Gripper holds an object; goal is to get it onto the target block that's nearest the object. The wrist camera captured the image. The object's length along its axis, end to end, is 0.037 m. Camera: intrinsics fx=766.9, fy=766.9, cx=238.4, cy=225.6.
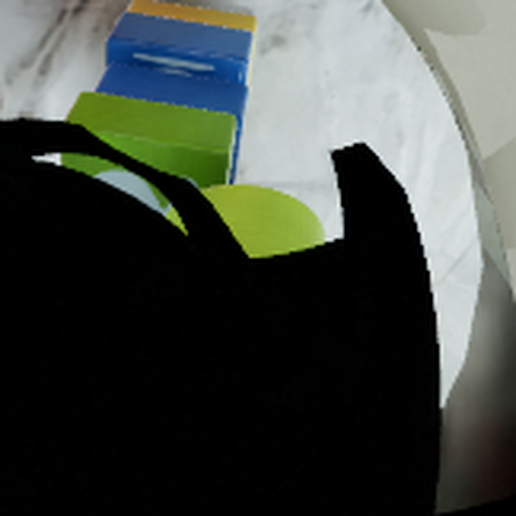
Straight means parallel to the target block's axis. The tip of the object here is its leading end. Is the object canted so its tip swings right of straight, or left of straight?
Left

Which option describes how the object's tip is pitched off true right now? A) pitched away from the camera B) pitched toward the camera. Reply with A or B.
B

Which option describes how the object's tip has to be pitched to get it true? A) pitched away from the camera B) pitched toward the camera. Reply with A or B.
A

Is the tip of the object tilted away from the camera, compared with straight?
No

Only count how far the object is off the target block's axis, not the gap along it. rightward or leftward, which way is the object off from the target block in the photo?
rightward

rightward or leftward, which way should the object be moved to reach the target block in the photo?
leftward

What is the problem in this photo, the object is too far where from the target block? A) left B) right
B
